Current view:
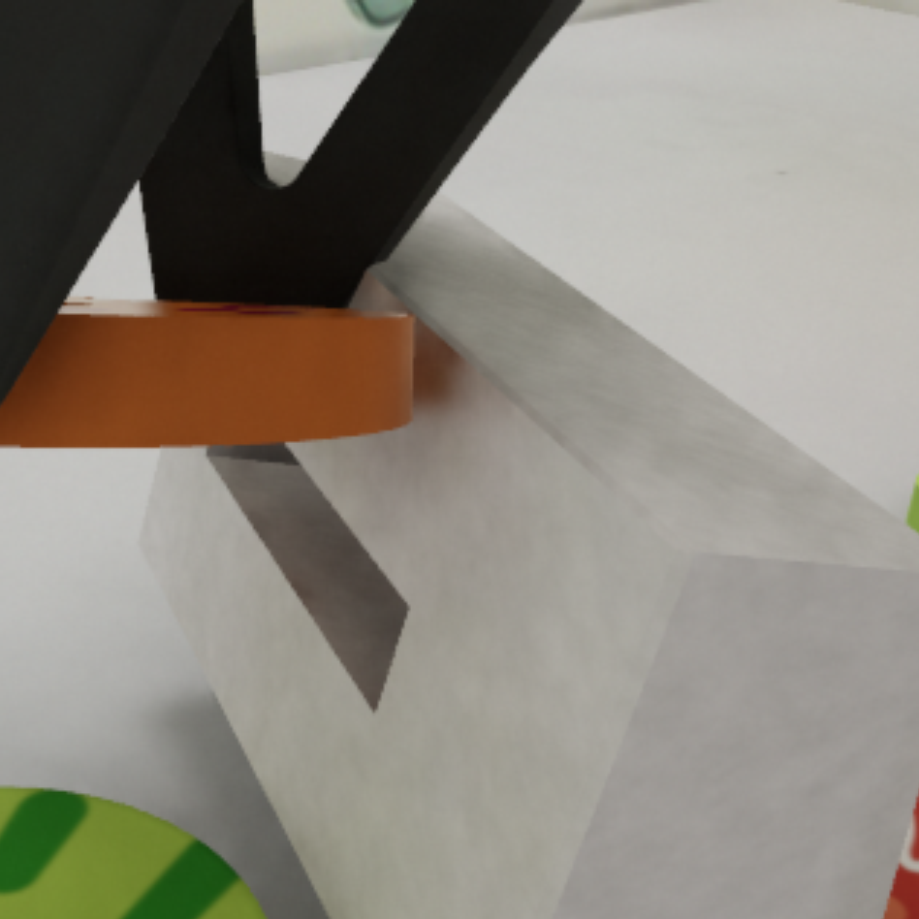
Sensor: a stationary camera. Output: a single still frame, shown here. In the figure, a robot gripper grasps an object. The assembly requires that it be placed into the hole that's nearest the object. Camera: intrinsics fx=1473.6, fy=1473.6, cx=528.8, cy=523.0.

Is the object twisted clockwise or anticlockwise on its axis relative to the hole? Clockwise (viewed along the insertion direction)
anticlockwise

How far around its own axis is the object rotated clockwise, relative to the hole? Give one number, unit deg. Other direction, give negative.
-17.8

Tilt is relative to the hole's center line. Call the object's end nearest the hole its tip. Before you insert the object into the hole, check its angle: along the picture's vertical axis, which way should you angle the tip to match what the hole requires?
Down

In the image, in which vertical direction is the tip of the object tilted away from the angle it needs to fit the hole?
Up

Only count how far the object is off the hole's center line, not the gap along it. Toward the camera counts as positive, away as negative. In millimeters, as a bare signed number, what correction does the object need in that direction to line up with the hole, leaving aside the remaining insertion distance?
-21

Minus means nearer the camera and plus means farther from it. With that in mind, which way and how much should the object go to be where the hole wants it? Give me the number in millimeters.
+21 mm

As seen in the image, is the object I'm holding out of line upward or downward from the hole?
upward

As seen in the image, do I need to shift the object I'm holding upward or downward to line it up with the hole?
downward

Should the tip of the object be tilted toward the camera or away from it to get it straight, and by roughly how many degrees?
Away from the camera, 9.0°

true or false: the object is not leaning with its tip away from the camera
true
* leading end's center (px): [397, 361]
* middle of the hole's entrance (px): [292, 519]
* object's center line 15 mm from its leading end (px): [212, 359]
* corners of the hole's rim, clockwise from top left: [227, 368], [409, 607], [375, 714], [205, 455]
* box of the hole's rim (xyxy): [205, 368, 409, 714]
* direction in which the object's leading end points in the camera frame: [0.92, -0.03, 0.39]
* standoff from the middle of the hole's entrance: 1 mm
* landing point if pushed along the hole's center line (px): [412, 364]
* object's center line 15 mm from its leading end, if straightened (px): [221, 334]
